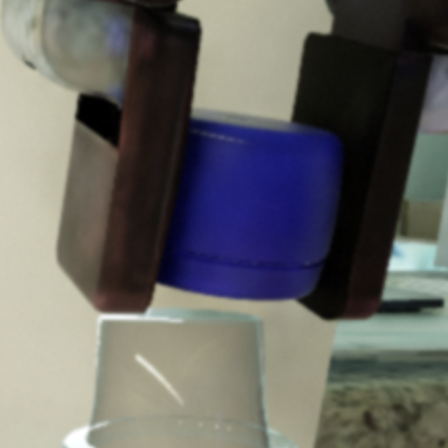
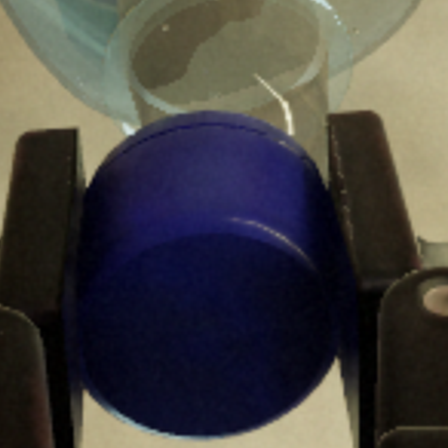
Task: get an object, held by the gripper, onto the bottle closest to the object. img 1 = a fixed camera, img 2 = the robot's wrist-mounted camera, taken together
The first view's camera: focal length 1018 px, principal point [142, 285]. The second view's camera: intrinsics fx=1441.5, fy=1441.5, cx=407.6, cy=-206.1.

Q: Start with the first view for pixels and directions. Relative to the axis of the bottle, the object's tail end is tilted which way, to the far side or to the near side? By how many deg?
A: near side, 7.6 deg

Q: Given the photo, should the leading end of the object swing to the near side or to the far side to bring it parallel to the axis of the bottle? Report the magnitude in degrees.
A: near side, 7.6 deg

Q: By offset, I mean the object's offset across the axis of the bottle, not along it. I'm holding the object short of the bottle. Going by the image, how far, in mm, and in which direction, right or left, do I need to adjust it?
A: 4.4 mm, left

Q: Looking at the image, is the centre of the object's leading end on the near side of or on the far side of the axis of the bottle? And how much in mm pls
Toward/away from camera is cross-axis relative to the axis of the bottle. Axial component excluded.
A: far side, 2.2 mm

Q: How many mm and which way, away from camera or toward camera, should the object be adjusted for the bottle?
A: 2.2 mm toward the camera.
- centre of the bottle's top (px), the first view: [181, 317]
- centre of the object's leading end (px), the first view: [214, 273]
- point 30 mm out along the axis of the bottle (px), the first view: [186, 99]
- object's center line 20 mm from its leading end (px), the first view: [237, 131]
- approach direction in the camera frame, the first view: [-0.02, 0.99, 0.10]
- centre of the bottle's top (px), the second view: [243, 171]
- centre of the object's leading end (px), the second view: [206, 212]
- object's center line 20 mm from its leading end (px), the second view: [207, 326]
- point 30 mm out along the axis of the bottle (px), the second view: [271, 375]
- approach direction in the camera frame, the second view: [-0.19, -0.48, 0.85]
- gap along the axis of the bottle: 6.1 mm
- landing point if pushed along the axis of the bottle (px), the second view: [202, 175]
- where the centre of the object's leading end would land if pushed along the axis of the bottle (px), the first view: [213, 316]

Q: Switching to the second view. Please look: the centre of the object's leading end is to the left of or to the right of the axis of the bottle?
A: left
